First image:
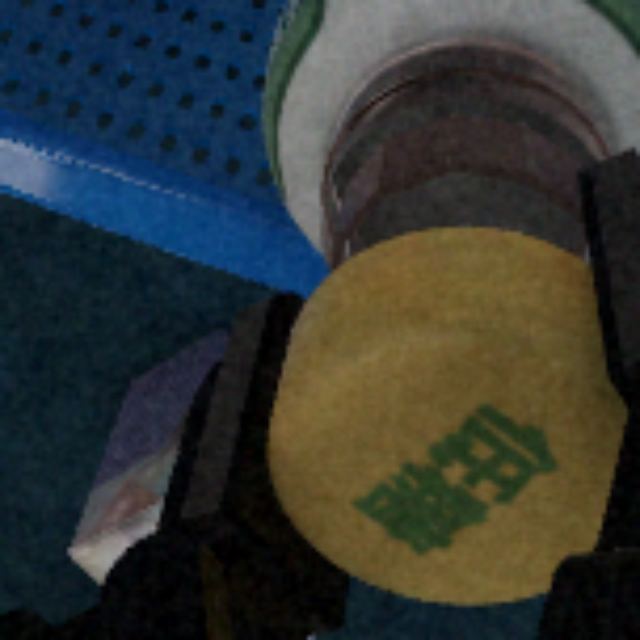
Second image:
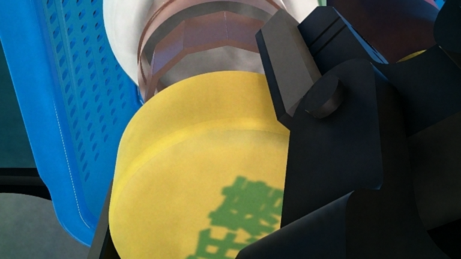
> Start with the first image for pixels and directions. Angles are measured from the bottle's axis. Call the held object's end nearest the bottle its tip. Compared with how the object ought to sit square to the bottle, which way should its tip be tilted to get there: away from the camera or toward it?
Away from the camera
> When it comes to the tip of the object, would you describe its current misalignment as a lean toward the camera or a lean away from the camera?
Toward
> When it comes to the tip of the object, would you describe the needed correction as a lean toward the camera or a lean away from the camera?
Away
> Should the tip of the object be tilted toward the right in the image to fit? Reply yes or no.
no
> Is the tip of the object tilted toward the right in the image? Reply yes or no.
yes
